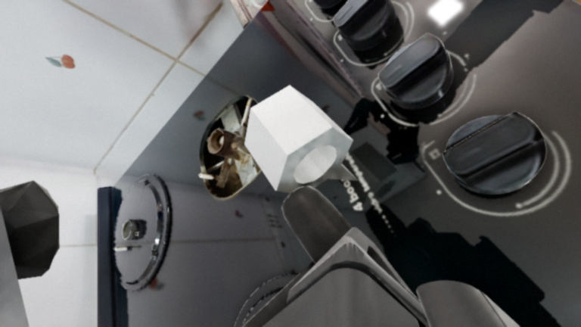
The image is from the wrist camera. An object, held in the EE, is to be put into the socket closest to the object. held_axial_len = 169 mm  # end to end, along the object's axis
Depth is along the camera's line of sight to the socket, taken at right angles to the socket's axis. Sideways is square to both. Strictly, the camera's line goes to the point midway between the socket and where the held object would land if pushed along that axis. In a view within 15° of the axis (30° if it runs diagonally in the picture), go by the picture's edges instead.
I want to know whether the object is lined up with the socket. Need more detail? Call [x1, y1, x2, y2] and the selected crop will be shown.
[180, 80, 360, 260]
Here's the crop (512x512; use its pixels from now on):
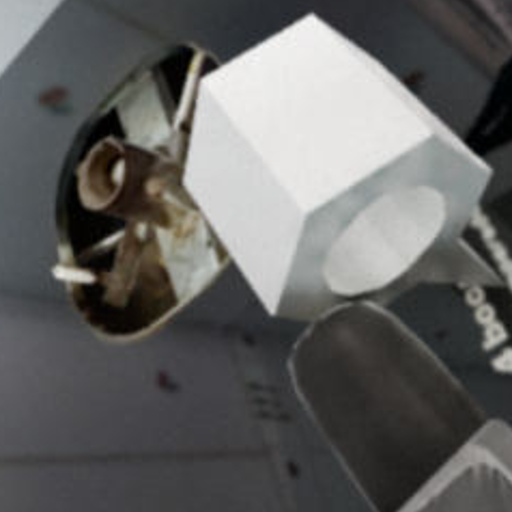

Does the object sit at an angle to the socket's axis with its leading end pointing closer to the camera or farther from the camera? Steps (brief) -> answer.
If it were straight, the object would be seen about 63° from end-on
It's seen about 73° from end-on
Its back end leans 73 - 63 = 10° farther from the camera, so its leading end points closer to the camera
Final answer: Closer

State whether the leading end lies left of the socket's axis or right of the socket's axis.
Left

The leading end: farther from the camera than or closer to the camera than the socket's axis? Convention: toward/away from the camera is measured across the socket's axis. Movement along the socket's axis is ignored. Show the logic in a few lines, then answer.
Leading end at [324, 325], socket at [386, 243]
Gap along the axis ≈ 3.9 mm
Pushed straight in, it lands at [314, 311]
Its miss has a component of 9.8 px farther from the camera
Scale that way ≈ 2.44 px/mm
Offset = 9.8 / 2.44 = 4.0 mm
Final answer: Farther

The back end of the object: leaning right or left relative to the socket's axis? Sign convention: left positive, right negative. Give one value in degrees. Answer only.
-1
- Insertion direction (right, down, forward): [-0.51, -0.66, 0.55]
